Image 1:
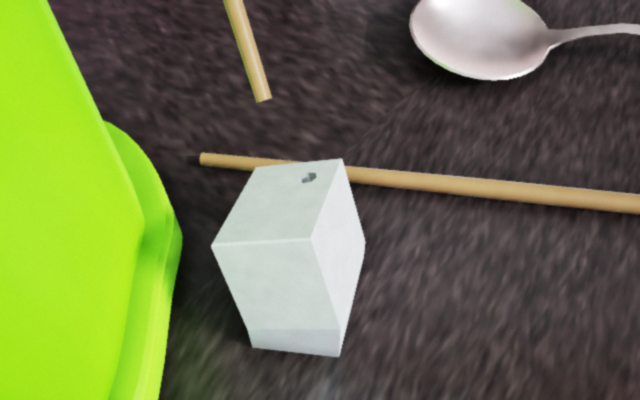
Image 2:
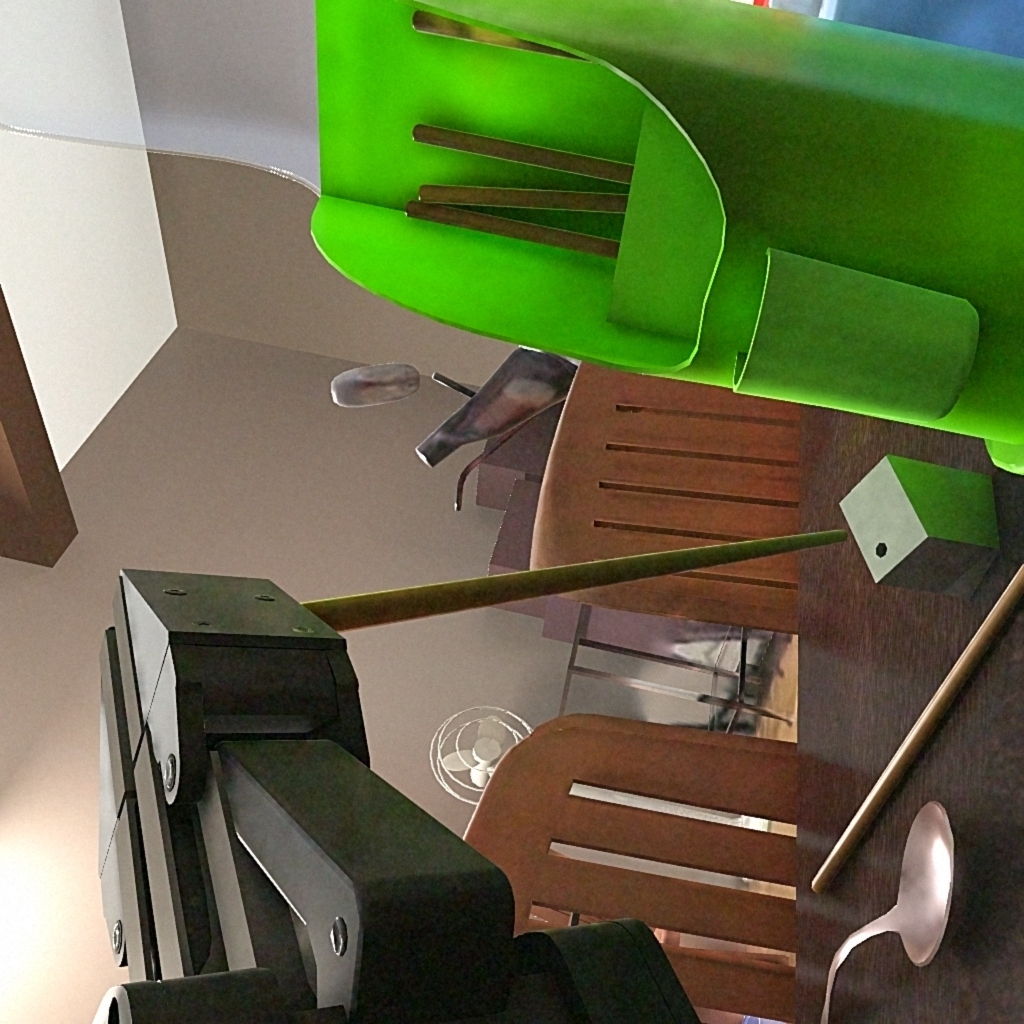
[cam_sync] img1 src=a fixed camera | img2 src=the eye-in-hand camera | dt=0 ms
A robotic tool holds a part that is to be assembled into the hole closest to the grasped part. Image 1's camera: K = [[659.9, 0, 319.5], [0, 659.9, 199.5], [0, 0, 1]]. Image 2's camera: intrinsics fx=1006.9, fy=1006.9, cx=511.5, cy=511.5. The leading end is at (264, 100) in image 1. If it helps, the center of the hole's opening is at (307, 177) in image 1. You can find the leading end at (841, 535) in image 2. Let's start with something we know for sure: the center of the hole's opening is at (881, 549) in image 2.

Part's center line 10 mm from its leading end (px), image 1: (253, 64)
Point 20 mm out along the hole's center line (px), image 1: (288, 115)
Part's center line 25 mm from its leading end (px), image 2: (804, 541)
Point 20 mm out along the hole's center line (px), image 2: (837, 542)
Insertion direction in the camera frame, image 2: [0.91, 0.14, 0.40]
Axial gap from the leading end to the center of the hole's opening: 24.3 mm
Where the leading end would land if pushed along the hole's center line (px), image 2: (895, 544)
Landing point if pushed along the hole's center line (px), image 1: (289, 174)
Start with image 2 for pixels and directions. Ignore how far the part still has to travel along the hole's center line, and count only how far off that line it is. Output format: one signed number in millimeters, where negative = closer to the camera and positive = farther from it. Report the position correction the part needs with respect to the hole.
6.3
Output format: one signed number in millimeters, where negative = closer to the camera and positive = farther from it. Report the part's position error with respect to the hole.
-6.3
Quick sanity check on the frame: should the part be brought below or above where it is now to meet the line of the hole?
Below
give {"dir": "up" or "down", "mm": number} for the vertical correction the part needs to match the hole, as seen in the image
{"dir": "down", "mm": 2.6}
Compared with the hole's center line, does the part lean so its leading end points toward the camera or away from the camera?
Away
